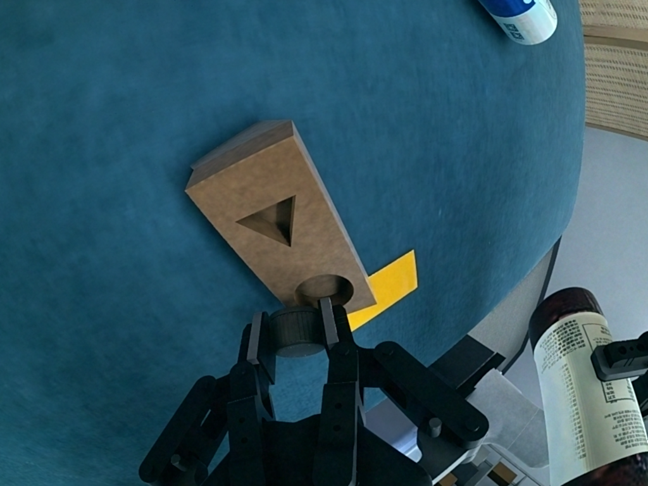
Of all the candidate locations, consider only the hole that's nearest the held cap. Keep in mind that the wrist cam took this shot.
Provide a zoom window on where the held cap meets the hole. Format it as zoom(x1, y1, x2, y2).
zoom(190, 220, 420, 450)
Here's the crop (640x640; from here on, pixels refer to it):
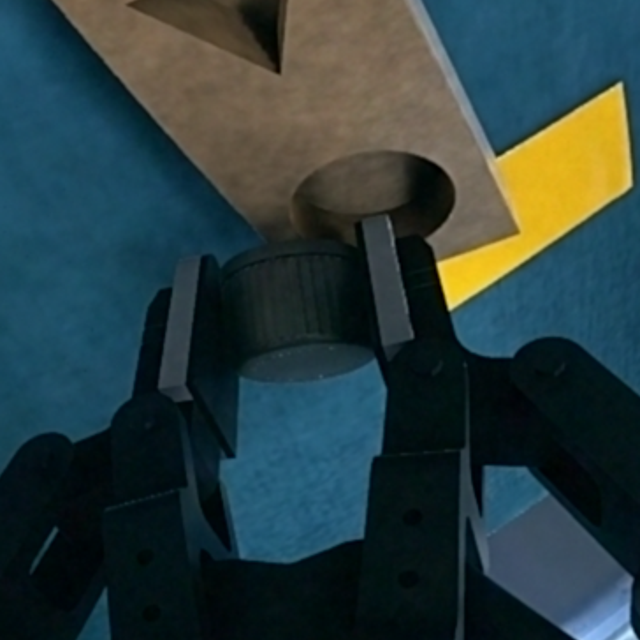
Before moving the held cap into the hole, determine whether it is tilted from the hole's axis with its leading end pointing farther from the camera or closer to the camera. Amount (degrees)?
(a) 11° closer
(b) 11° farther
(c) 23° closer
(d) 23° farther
a
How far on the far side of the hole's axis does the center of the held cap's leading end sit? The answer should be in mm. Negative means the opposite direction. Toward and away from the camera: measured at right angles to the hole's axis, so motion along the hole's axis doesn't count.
+1.2
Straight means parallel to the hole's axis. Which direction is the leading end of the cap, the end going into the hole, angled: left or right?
left
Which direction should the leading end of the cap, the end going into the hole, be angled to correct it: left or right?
right
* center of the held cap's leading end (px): x=293, y=270
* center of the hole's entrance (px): x=373, y=207
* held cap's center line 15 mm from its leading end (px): x=303, y=341
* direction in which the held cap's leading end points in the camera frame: [-0.17, -0.80, 0.57]
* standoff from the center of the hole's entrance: 12.2 mm
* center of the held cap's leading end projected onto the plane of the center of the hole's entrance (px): x=288, y=221
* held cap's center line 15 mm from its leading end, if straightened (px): x=299, y=336
